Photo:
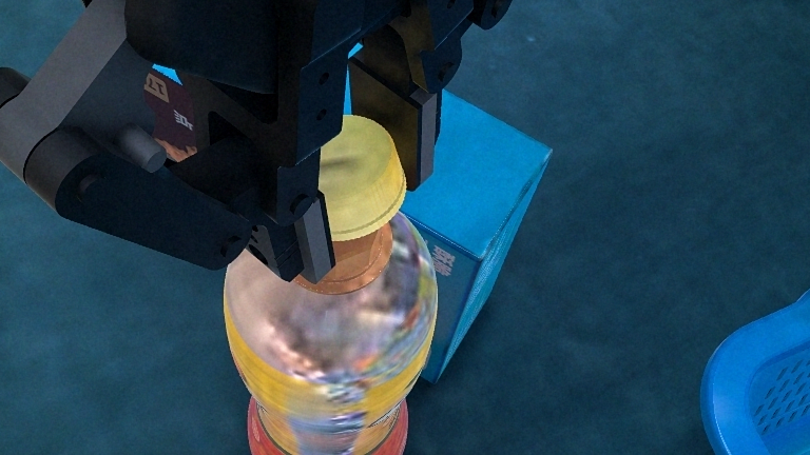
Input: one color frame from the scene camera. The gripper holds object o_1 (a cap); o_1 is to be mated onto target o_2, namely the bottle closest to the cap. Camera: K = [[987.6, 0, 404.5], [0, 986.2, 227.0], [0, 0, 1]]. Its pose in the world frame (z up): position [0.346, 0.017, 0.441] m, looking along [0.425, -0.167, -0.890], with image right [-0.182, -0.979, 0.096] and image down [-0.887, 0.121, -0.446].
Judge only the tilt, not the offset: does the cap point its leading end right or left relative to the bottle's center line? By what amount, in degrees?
right, 16 degrees

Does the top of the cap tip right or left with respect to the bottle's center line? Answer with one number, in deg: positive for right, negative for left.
-16

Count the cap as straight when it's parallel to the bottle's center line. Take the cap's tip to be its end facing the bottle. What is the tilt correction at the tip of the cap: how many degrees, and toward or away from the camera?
12° away from the camera

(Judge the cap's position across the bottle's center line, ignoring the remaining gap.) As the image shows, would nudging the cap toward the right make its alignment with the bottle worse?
Yes

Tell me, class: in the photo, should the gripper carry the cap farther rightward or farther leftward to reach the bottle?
It should carry it farther leftward.

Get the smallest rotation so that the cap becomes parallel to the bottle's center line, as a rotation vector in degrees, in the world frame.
[13, -15, 0]

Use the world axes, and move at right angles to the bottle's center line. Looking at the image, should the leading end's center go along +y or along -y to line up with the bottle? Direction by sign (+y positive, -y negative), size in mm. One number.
+3

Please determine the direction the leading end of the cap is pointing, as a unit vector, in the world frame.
[-0.26, -0.22, -0.94]

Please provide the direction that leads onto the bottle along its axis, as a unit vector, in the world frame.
[0.00, 0.00, -1.00]

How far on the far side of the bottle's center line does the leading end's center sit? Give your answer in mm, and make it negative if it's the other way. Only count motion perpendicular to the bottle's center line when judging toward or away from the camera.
+3

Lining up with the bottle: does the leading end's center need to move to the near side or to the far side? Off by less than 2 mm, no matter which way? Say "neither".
near side
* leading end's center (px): [346, 193]
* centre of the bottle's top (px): [334, 218]
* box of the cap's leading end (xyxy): [287, 149, 406, 241]
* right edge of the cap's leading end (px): [406, 187]
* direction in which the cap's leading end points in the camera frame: [0.17, 0.62, 0.76]
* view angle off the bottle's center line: 27 degrees
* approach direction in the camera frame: [-0.10, 0.45, 0.89]
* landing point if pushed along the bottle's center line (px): [345, 208]
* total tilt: 20 degrees
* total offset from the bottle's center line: 4 mm
